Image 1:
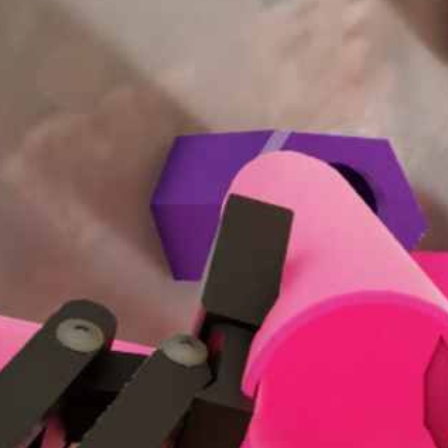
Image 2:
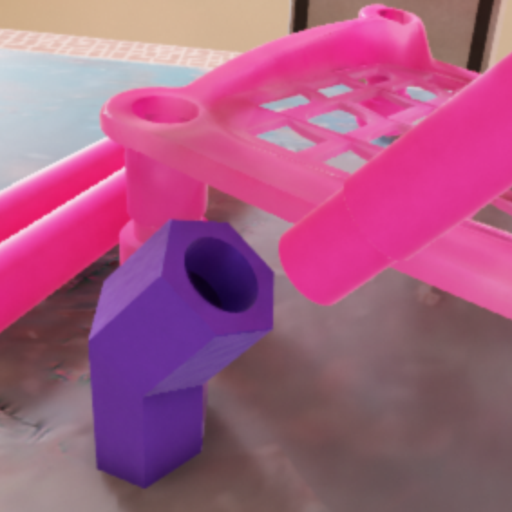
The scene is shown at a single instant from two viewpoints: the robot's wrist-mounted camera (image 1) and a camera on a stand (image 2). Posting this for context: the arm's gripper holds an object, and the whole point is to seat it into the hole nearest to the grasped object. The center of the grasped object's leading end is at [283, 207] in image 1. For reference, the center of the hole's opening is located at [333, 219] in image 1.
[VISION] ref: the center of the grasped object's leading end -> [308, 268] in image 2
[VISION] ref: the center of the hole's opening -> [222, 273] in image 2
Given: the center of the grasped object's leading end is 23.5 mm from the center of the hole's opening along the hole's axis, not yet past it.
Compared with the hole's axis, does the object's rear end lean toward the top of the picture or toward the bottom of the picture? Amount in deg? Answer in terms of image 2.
3 degrees down
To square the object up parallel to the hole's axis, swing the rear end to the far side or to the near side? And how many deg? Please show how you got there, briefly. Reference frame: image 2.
If it were straight, the object would be seen about 56° from end-on
It's seen about 61° from end-on
Its rear end leans 61 - 56 = 5° to the far side, so its leading end points to the near side
=> 5 degrees to the near side
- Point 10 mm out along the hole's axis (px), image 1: [340, 222]
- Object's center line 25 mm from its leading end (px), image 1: [290, 224]
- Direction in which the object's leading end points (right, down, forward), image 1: [-0.04, -0.11, 0.99]
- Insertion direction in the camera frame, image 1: [-0.11, -0.04, 0.99]
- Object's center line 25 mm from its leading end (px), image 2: [380, 216]
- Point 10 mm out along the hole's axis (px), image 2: [245, 254]
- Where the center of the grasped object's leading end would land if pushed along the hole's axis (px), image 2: [251, 315]
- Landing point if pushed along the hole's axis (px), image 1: [271, 201]
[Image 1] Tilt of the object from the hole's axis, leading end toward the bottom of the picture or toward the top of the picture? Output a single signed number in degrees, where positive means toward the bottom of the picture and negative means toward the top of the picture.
-4
